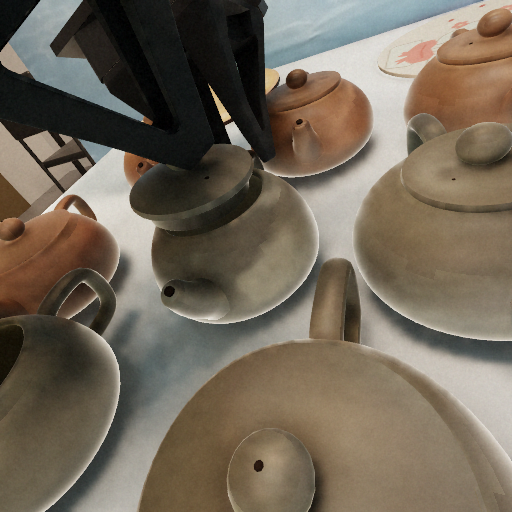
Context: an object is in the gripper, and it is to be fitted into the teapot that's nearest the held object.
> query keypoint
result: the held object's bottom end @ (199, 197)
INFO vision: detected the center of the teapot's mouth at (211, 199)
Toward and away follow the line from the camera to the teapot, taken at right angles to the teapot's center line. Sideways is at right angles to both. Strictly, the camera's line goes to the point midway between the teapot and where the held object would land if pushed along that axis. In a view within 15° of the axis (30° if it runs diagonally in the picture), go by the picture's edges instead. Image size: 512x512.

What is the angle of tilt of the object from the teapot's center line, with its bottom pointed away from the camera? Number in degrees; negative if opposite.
4
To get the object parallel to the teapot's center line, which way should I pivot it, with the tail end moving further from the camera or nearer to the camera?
further
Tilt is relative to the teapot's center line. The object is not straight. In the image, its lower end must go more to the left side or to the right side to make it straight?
right
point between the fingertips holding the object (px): (191, 154)
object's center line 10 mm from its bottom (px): (190, 177)
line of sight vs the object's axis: 61°
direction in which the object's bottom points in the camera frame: [0.24, 0.71, 0.66]
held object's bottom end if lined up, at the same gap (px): (208, 194)
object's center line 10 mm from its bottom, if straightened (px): (188, 177)
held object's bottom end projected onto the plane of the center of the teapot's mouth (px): (202, 203)
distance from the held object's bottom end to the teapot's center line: 0.0043 m
